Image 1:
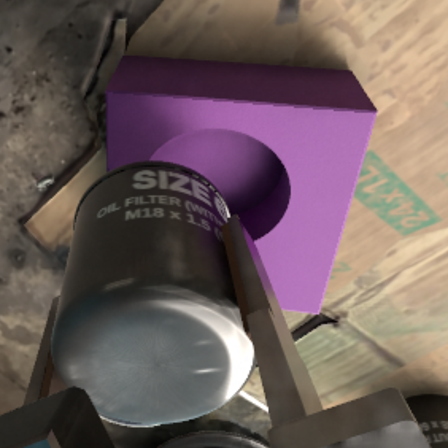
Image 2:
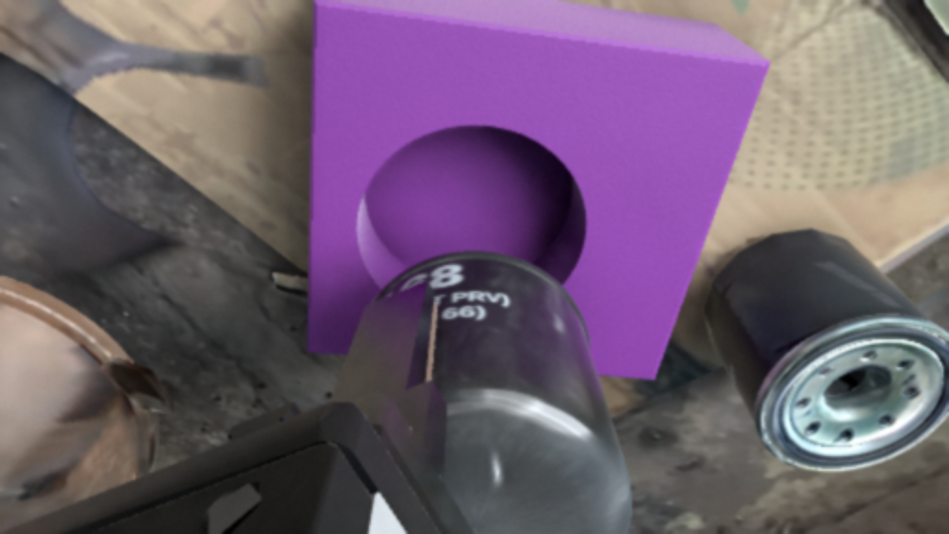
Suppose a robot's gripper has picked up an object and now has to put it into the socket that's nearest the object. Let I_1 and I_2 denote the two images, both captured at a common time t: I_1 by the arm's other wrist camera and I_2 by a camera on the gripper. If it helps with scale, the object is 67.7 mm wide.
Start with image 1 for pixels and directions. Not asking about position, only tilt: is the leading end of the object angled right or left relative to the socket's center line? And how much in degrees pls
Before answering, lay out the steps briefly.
Leading end at [152, 225]
50 mm back along its center line: [154, 316]
If it were straight, that would be at [134, 321]
The difference has a component of 19.3 px right
At about 2.91 px/mm, that's 19.3 / 2.91 = 6.6 mm
Its rear end leans asin(6.6 / 50) = 8° that way, so its leading end points left
Final answer: 8° left

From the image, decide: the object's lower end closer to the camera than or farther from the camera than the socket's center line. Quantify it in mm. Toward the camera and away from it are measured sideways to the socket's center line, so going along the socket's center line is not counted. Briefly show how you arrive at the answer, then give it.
Image 1: leading end at [152, 225], socket at [214, 193]
Image 2: leading end at [473, 353], socket at [472, 234]
Let g be the gap along the axis, d the offset away from image 1's camera, and s the offset to the right in image 1
s ≈ -26.4 mm
In image 1 it looks 15.0 mm out along the axis: 0.59 g + 0.8 d + 0.08 s = 15.0
In image 2 it looks -2.8 mm across the axis (right is positive): 0.97 d + 0.23 s = -2.8
Solving: g = 24.4 mm, d = 3.4 mm
Final answer: 3.4 mm farther

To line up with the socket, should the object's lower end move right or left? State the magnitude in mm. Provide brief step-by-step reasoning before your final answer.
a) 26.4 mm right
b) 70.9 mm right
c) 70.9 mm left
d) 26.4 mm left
Leading end at [152, 225], socket at [214, 193]
Gap along the axis ≈ 24.2 mm
Pushed straight in, it lands at [158, 192]
Its miss has a component of 55.7 px left
Scale that way ≈ 2.11 px/mm
Offset = 55.7 / 2.11 = 26.4 mm
Final answer: a

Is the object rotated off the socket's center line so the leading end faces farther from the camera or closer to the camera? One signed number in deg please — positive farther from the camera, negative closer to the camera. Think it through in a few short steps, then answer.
If it were straight, the object would be seen about 41° from end-on
It's seen about 38° from end-on
Its rear end leans 41 - 38 = 3° closer to the camera, so its leading end points farther from the camera
Final answer: 3
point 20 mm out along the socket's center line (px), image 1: [213, 220]
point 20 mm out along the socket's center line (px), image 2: [475, 269]
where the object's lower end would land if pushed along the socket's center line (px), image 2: [470, 306]

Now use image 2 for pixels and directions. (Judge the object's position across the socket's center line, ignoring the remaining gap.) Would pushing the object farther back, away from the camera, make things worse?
Yes

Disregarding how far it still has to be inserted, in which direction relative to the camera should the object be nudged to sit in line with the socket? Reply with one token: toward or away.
toward

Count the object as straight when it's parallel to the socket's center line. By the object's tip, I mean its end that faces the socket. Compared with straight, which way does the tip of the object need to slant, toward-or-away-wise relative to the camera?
Toward the camera

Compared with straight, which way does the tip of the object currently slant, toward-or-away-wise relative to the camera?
Away from the camera
